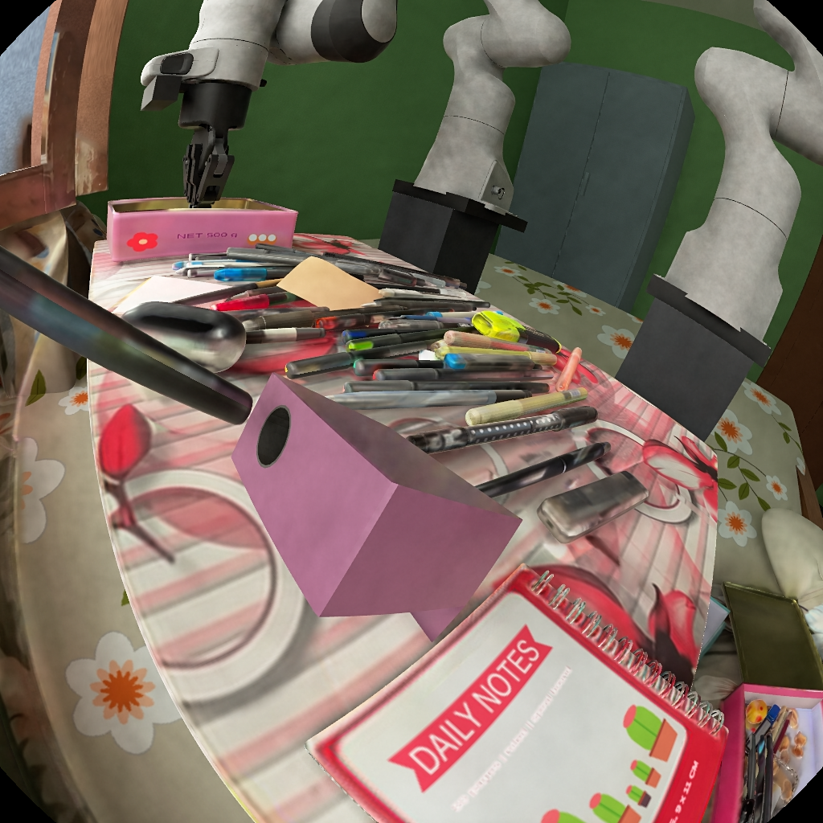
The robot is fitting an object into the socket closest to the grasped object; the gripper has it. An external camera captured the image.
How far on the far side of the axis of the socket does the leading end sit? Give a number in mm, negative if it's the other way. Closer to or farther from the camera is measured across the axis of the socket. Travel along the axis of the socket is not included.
-1
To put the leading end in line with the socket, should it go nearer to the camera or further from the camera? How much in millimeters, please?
Further, 1 mm
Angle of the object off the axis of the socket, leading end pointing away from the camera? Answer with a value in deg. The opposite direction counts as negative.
0.5
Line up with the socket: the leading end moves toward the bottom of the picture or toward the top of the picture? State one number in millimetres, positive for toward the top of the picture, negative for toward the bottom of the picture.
-3
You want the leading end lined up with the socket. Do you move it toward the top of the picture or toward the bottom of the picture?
Down
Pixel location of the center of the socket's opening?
(272, 435)
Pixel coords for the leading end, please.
(246, 411)
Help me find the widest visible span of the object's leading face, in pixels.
34 px
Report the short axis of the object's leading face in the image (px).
12 px
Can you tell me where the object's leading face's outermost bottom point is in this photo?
(239, 427)
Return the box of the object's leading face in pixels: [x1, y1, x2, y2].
[238, 395, 255, 427]
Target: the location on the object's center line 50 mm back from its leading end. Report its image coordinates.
(30, 295)
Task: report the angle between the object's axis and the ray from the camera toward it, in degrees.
68.2°
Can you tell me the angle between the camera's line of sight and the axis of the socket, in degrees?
63.6°
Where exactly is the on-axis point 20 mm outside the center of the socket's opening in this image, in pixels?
(190, 403)
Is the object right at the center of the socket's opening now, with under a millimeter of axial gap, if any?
No
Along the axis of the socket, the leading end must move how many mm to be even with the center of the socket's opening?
8 mm
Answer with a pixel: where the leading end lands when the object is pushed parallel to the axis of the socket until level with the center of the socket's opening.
(279, 424)
